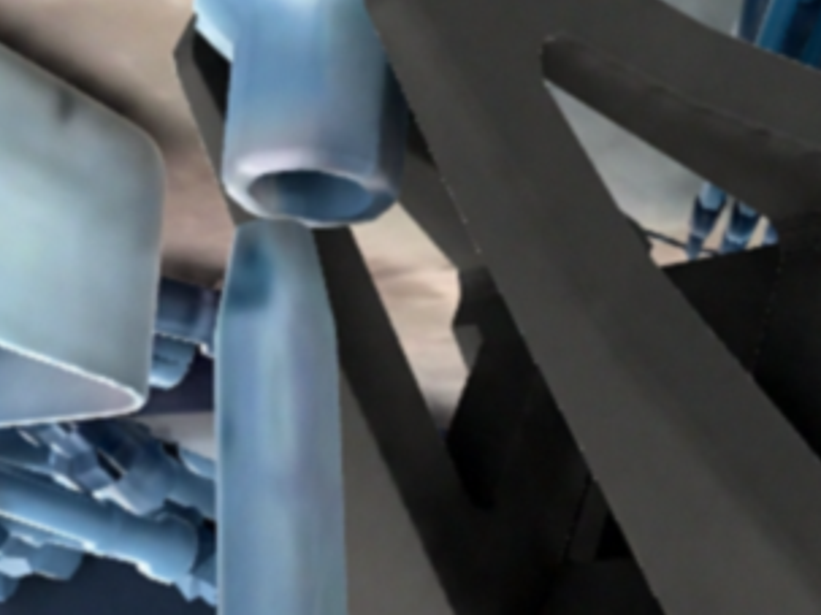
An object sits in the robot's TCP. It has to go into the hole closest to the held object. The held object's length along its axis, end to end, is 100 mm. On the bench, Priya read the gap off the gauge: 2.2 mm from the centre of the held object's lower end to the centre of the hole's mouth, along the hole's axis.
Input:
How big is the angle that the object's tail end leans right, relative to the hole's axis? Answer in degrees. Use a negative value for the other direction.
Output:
6
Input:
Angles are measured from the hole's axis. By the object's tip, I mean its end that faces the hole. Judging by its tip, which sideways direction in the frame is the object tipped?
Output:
Left
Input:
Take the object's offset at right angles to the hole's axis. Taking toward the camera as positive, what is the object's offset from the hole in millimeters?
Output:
-3.9 mm
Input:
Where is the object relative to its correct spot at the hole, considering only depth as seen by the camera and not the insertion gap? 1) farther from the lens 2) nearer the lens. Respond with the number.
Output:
1
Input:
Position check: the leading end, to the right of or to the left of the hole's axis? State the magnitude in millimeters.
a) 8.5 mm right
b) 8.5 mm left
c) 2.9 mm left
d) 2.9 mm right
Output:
c
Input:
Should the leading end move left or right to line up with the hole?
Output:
right
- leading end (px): (272, 232)
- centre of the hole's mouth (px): (310, 194)
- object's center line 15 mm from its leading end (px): (276, 400)
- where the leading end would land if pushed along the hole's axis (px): (274, 208)
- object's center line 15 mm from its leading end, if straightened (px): (256, 400)
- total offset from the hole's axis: 4.9 mm
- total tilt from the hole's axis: 6°
